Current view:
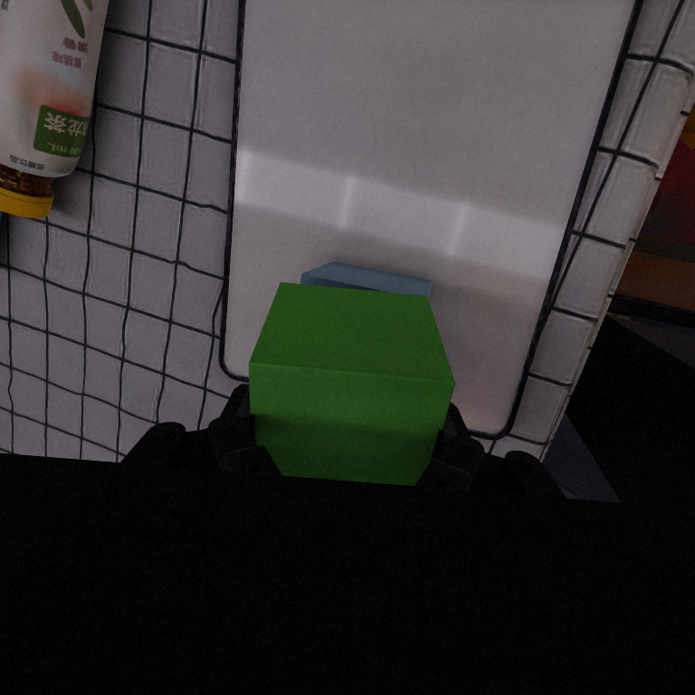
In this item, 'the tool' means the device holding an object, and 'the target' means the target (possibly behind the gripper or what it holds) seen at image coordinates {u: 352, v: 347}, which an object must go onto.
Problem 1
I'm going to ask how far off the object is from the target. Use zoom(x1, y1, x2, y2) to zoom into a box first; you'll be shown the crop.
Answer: zoom(220, 240, 540, 560)
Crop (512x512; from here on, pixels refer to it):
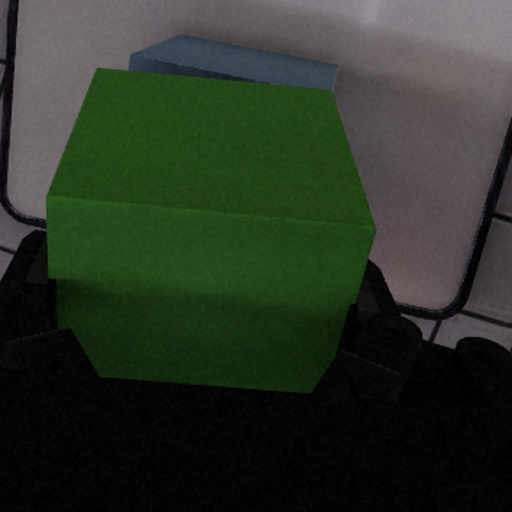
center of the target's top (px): (211, 172)
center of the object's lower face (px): (204, 175)
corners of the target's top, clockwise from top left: (128, 52), (335, 94), (290, 286), (104, 240)
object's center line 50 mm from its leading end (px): (200, 275)
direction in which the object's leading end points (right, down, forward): [0.02, -0.52, 0.85]
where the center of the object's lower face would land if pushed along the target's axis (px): (213, 162)
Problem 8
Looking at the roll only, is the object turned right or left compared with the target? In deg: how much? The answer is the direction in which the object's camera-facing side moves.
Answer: left, 2.6°
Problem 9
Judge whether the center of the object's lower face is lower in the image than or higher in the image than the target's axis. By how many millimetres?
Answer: higher, 3.5 mm
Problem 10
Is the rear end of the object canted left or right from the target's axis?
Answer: right
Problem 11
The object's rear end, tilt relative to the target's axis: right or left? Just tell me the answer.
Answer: right
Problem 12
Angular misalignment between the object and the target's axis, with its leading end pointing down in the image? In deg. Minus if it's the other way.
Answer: -14.5
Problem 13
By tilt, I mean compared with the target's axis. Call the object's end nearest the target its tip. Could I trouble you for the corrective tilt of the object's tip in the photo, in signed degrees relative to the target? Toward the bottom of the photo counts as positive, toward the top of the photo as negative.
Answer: +14.5°
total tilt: 18.0°
